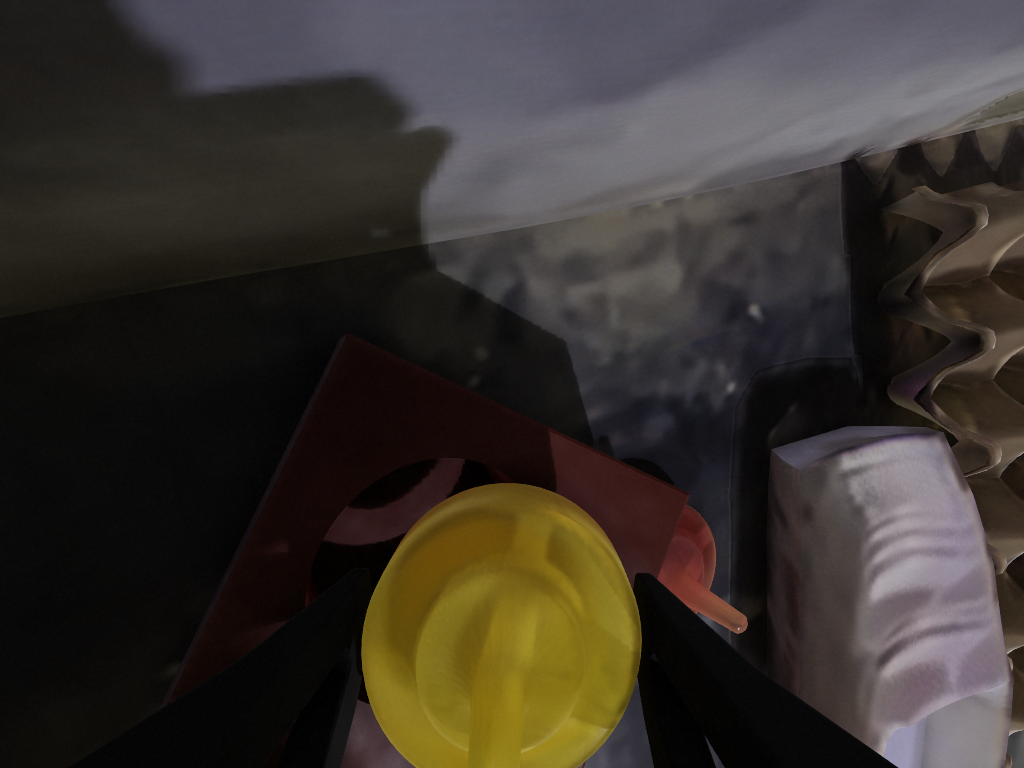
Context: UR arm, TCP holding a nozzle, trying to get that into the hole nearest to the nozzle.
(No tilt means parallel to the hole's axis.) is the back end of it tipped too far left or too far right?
left

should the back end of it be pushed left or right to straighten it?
right

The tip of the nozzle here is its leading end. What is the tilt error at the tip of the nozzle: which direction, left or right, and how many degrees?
Right, 22°

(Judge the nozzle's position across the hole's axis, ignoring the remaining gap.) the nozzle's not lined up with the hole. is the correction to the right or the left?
to the left

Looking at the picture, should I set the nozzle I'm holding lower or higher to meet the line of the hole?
higher

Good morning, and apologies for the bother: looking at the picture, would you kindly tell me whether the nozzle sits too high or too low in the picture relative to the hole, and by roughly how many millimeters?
Too low, by 2.4 mm
